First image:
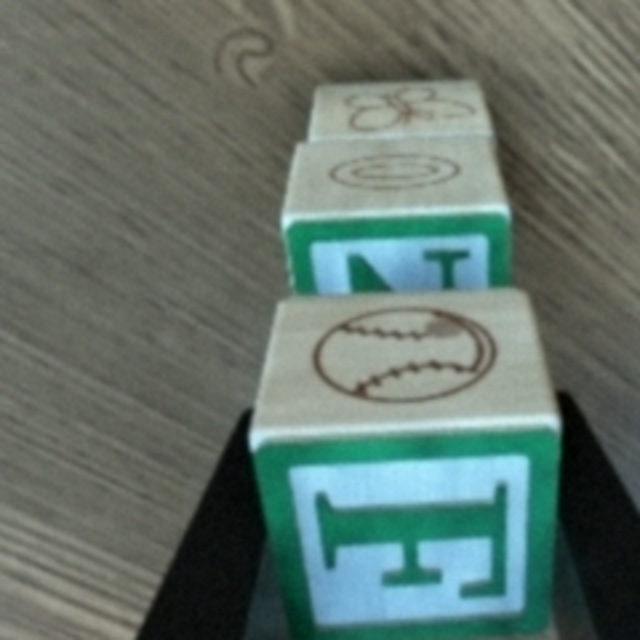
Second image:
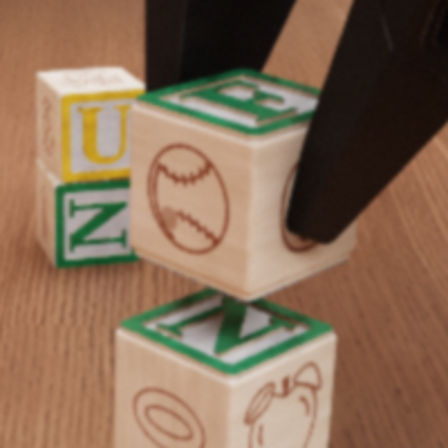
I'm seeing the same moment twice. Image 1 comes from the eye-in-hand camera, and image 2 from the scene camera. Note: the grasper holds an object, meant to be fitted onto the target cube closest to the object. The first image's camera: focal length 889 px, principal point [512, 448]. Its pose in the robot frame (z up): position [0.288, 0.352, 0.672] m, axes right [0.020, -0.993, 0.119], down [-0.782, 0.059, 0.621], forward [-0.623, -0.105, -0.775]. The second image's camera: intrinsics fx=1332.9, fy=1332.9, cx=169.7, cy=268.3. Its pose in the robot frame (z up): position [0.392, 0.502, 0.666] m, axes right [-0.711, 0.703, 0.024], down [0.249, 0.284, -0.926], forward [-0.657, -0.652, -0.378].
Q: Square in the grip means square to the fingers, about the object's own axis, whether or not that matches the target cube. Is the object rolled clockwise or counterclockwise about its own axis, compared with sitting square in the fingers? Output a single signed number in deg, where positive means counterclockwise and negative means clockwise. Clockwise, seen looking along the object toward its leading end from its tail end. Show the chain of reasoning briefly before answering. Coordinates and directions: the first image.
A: Across its leading end, its midline runs from [297, 396] to [523, 386]
Square in the fingers, that would run from [297, 397] to [523, 384]
So it's rolled about 1° clockwise
Answer: -1
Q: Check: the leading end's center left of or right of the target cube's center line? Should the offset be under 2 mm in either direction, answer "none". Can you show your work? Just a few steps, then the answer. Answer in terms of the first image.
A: Leading end at [411, 391], target cube at [405, 316]
Gap along the axis ≈ 12.7 mm
Pushed straight on, it lands at [408, 339]
Its miss has a component of 2.3 px right
Scale that way ≈ 7.23 px/mm
Offset = 2.3 / 7.23 = 0.3 mm
Answer: none
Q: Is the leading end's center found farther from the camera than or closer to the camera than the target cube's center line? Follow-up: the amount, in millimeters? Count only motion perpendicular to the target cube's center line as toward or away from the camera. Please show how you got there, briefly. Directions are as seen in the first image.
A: The first image: leading end at [411, 391], target cube at [405, 316]
The second image: leading end at [242, 255], target cube at [226, 325]
Let g be the gap along the axis, d the offset away from the first image's camera, and s the offset to the right in the first image
s ≈ 0.3 mm
In the first image it looks 9.6 mm out along the axis: 0.5 g + 0.87 d = 9.6
In the second image it looks 12.8 mm out along the axis: 0.91 g + 0.31 d + 0.28 s = 12.8
Solving: g = 12.7 mm, d = 3.7 mm
Answer: 3.7 mm farther
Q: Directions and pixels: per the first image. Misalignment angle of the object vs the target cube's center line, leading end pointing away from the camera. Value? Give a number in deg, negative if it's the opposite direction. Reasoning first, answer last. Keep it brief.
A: If it were straight, the object would be seen about 35° from end-on
It's seen about 33° from end-on
Its tail end leans 35 - 33 = 2° closer to the camera, so its leading end points farther from the camera
Answer: 2
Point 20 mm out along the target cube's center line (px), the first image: [409, 400]
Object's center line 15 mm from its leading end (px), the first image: [413, 462]
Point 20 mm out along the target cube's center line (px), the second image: [231, 223]
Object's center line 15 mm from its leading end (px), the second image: [245, 178]
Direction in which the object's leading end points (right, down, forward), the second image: [-0.02, 0.91, 0.40]
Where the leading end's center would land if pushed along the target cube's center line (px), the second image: [239, 319]
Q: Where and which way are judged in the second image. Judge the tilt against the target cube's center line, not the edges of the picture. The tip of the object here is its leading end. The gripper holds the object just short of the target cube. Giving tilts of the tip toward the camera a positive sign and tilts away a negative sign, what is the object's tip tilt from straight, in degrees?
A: -2°
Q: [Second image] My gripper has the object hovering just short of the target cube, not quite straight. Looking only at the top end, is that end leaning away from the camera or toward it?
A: Toward the camera.
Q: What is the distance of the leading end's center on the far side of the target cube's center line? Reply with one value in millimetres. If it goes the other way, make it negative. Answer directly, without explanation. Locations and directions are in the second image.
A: 2.9
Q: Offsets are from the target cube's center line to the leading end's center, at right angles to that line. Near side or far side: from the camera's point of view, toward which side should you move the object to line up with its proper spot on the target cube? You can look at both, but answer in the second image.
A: Near side
